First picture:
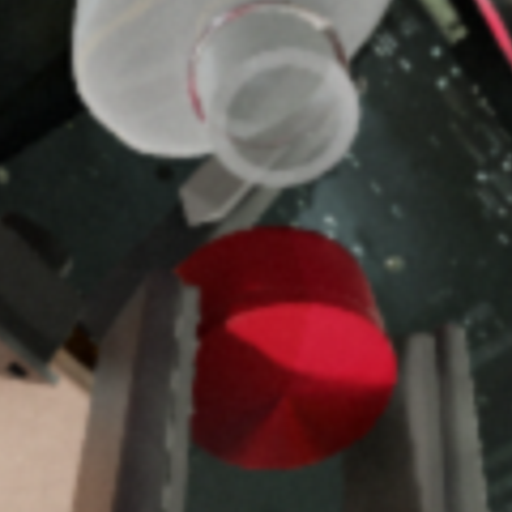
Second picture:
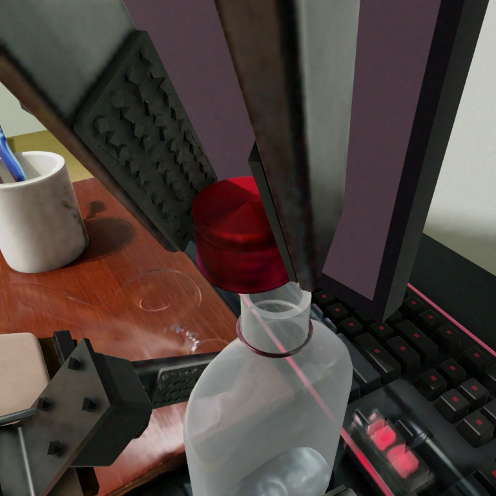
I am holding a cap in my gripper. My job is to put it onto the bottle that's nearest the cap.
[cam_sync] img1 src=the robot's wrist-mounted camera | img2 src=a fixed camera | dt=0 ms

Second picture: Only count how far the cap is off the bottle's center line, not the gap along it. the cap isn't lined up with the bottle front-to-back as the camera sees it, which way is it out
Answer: forward, toward the camera
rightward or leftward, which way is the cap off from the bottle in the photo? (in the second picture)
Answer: leftward
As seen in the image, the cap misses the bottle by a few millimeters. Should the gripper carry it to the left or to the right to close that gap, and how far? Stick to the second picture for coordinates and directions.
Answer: To the right, 8 mm
